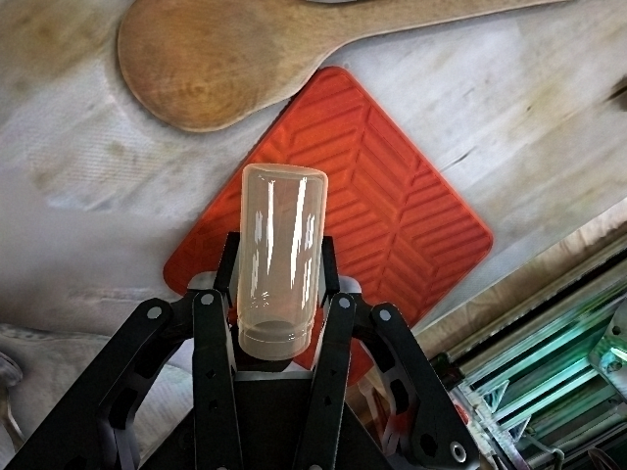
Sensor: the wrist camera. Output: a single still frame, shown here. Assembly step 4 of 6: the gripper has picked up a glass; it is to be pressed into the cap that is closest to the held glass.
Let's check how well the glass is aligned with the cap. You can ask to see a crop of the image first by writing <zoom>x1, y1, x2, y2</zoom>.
<zoom>70, 110, 430, 470</zoom>
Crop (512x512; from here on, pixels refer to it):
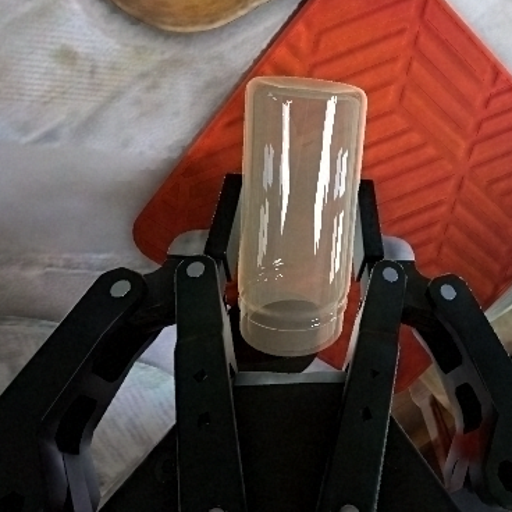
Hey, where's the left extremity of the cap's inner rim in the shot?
(216, 331)
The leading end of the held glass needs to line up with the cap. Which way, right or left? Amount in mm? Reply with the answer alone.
10.5 mm left
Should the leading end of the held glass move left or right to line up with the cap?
Left
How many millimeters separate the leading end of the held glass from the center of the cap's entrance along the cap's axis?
7.4 mm
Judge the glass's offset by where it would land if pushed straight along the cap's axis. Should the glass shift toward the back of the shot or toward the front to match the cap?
Toward the back
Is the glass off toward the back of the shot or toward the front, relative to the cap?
Toward the front
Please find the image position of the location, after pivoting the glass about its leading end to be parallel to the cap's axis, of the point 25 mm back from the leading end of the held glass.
(289, 273)
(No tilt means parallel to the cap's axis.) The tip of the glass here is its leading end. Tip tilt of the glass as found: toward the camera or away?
As found, the tip is tilted 6° toward the camera.
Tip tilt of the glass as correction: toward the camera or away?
As correction, the tip should be tilted 6° away from the camera.
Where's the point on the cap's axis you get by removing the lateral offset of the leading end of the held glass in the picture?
(267, 309)
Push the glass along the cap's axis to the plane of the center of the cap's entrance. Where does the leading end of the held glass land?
(293, 336)
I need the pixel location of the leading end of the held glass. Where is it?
(292, 322)
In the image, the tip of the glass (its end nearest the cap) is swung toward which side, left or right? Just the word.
left
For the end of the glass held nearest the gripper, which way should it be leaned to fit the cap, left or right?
left
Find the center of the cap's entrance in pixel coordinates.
(269, 322)
